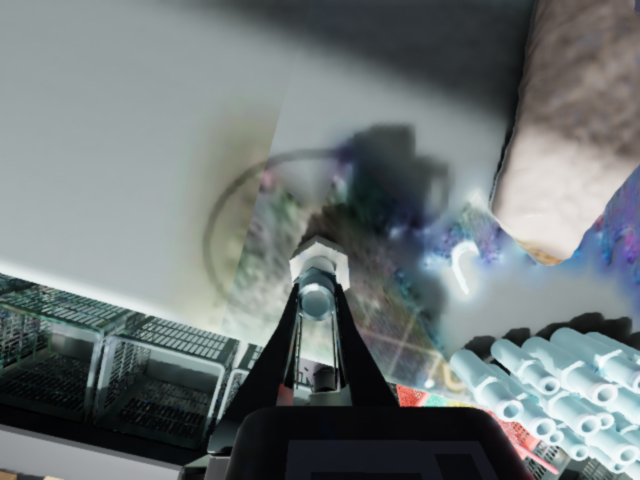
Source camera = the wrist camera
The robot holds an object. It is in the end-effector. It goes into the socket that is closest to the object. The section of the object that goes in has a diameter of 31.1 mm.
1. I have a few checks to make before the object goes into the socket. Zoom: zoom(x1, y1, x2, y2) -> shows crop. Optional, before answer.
zoom(270, 220, 370, 320)
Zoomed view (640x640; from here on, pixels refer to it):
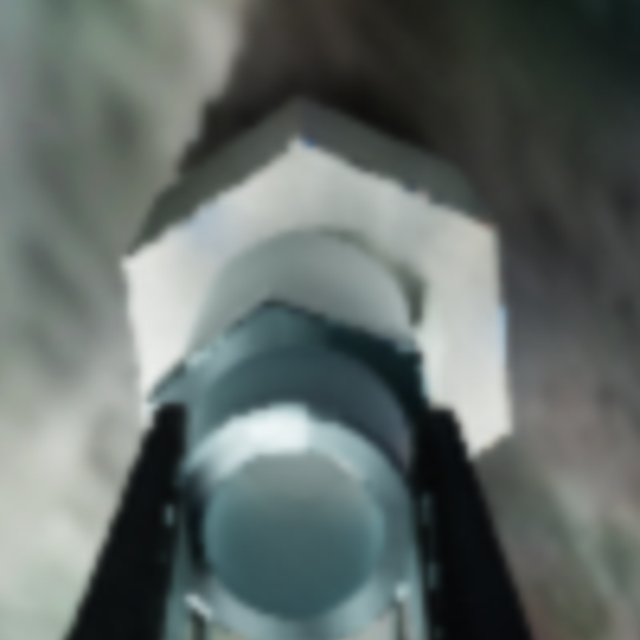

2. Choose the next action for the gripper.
Shift the object 2.5 mm right and 1.8 mm farther from the camera. Then push it straight in.

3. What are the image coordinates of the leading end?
(302, 338)

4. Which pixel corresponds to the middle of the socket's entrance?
(320, 347)

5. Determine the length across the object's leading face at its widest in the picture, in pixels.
217 px

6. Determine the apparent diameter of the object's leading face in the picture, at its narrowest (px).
208 px

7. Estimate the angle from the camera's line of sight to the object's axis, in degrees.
17.9°

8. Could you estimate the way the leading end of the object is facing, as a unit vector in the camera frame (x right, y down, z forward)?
[0.00, -0.15, 0.99]

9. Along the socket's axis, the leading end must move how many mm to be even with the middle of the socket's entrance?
Unclear from this far: probably 0 to 14 mm. A closer look would help.

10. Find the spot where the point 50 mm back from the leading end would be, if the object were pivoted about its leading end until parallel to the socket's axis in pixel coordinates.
(305, 491)

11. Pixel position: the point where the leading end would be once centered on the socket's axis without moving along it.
(320, 349)

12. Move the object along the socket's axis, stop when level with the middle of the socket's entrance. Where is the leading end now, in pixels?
(302, 336)
